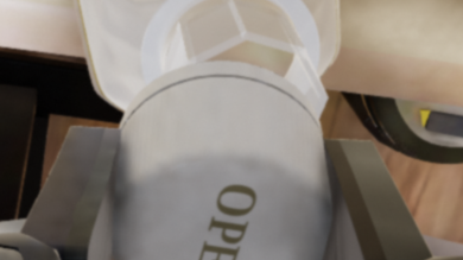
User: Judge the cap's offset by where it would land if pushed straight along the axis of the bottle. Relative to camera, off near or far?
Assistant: Far
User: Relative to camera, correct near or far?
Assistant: Near
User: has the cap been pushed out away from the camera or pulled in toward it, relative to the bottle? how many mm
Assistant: pushed out away from the camera, 1.1 mm
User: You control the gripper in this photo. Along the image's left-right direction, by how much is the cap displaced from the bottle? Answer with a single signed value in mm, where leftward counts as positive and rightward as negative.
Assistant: +6.1 mm
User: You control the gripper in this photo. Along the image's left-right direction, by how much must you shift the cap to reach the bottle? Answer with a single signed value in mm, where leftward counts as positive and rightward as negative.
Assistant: -6.1 mm
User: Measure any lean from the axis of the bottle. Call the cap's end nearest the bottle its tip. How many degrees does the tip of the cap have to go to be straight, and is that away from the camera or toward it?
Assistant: 4.3°, away from the camera
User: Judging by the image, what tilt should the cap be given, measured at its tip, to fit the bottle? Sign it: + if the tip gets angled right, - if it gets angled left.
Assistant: -8.2°
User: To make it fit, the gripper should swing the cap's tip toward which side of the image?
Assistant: Left
